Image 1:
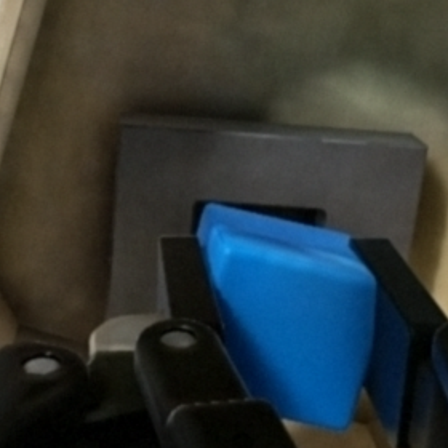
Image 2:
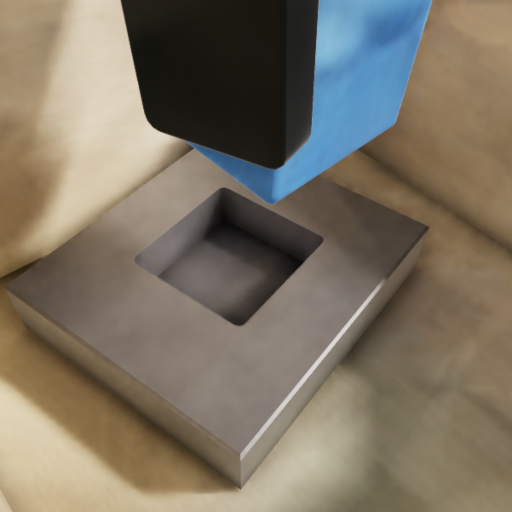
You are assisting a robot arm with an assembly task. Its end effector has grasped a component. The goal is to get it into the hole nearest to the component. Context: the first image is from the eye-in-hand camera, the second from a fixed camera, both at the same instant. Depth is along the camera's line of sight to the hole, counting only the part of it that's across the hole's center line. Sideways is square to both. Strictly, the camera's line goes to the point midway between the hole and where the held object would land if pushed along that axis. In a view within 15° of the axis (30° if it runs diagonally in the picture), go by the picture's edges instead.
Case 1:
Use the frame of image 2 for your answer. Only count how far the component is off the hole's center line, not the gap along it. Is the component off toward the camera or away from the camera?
toward the camera

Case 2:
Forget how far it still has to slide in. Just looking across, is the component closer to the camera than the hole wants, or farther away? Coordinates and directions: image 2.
closer

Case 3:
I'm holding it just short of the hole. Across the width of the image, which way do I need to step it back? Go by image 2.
To the left.

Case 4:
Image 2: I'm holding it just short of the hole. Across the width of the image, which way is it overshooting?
To the right.

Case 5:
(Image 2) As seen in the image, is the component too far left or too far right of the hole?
Too far right

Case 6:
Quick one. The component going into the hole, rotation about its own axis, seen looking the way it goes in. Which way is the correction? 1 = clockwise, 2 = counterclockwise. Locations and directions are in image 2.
2

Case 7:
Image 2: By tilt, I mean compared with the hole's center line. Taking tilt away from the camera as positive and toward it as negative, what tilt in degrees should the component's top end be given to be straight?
+2.8°

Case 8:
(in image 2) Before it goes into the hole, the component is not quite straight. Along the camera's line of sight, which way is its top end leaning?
Toward the camera

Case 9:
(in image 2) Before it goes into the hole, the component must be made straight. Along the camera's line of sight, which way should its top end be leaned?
Away from the camera
